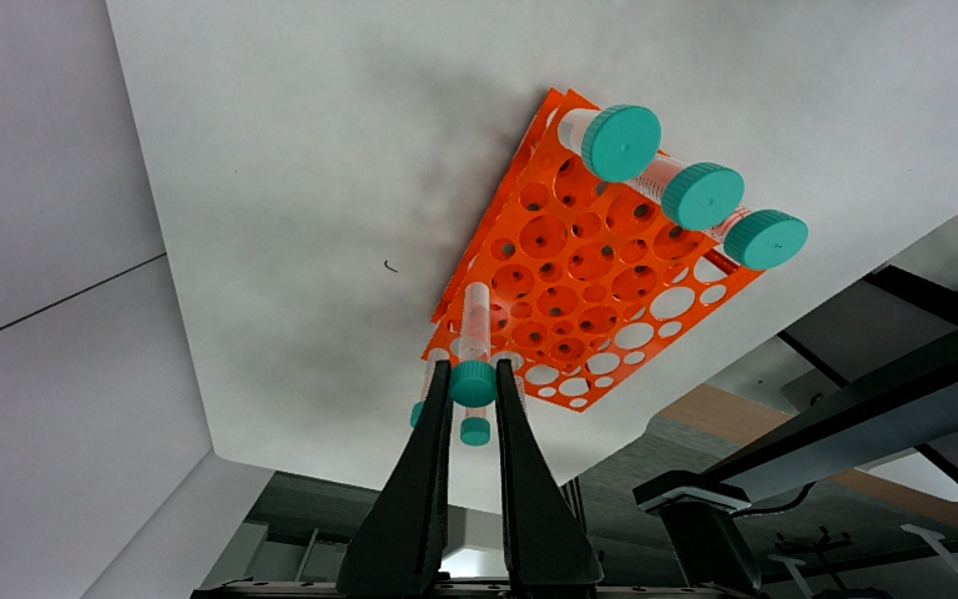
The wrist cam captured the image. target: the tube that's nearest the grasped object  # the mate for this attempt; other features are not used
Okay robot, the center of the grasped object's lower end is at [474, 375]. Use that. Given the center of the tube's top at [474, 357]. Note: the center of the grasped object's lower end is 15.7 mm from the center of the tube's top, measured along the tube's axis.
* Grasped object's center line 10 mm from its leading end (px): [473, 393]
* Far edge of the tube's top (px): [473, 368]
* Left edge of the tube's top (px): [458, 356]
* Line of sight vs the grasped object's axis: 51°
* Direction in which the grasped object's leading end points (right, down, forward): [0.03, -0.59, 0.81]
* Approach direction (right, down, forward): [0.03, -0.59, 0.80]
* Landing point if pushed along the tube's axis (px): [475, 350]
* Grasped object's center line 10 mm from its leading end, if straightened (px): [473, 393]
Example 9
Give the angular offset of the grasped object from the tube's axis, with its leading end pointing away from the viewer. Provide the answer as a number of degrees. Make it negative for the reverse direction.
1
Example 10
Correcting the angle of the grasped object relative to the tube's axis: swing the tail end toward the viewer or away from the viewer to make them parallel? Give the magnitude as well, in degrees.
Away, 1°
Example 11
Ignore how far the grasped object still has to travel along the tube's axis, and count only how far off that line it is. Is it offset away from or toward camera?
Toward
